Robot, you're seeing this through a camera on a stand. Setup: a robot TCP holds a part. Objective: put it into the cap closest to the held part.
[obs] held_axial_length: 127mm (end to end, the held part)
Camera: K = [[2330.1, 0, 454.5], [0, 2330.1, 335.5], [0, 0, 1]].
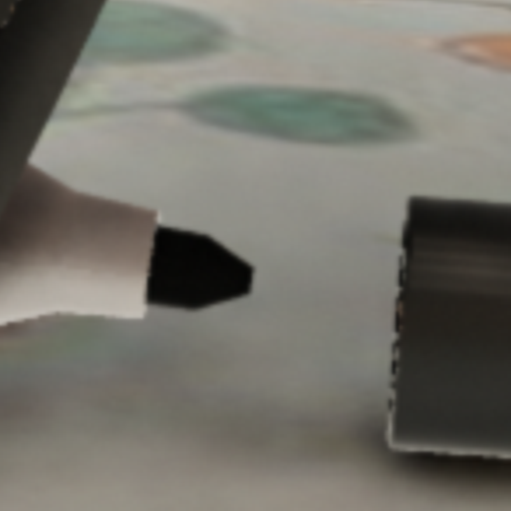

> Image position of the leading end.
(252, 280)
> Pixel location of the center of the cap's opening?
(397, 321)
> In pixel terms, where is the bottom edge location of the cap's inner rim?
(389, 429)
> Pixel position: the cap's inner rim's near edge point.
(399, 322)
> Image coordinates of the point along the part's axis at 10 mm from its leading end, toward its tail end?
(83, 253)
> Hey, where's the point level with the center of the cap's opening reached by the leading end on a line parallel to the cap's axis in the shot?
(400, 292)
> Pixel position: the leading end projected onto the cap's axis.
(251, 310)
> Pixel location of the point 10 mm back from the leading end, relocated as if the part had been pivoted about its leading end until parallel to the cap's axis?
(82, 267)
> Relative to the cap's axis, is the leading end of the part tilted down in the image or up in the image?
Down
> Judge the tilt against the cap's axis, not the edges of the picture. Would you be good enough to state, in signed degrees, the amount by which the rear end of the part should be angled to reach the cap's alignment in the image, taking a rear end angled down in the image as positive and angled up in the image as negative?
+4.7°
